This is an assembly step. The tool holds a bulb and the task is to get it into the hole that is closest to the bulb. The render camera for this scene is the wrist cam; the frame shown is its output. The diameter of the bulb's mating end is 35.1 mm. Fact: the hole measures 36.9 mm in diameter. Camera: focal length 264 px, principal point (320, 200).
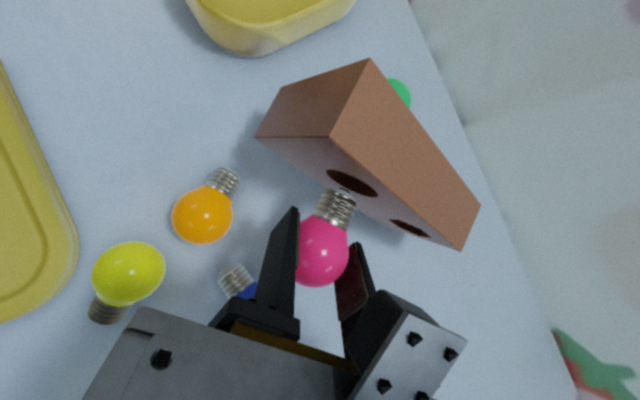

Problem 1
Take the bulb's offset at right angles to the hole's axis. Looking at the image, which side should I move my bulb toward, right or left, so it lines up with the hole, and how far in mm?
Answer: Right, 2 mm
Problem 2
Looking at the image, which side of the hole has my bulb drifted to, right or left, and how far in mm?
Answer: Left, 2 mm
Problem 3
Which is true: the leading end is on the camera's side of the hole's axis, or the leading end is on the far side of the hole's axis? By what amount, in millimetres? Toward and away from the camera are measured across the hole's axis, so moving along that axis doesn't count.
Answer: Can't tell exactly from this view: probably between 5 mm to the camera's side and 7 mm to the far side. I'd look again from closer, or from another side.
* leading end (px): (345, 189)
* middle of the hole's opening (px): (351, 184)
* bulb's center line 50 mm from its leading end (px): (311, 258)
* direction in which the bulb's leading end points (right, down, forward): [0.44, -0.89, 0.11]
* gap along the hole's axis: 4 mm
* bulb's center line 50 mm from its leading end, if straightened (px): (310, 258)
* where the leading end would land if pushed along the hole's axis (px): (348, 183)
